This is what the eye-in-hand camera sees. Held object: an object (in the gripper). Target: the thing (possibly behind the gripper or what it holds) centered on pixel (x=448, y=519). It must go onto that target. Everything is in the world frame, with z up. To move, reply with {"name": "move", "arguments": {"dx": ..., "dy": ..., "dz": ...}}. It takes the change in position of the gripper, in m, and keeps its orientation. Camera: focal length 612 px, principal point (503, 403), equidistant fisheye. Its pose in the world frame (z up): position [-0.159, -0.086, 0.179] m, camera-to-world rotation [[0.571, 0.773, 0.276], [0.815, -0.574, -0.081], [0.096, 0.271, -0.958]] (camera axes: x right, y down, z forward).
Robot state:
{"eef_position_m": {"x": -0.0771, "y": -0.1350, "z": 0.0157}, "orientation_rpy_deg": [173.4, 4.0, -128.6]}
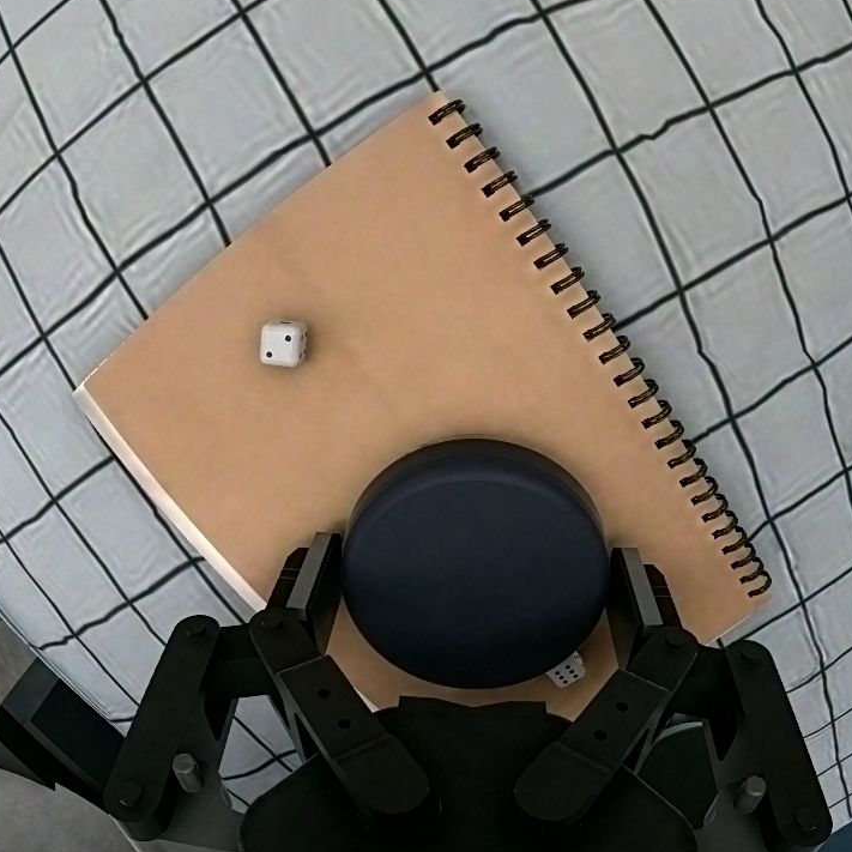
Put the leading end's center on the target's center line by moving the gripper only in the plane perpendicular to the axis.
{"name": "move", "arguments": {"dx": -0.0140, "dy": 0.0004, "dz": 0.0000}}
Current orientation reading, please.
[173.4, 4.0, -128.6]
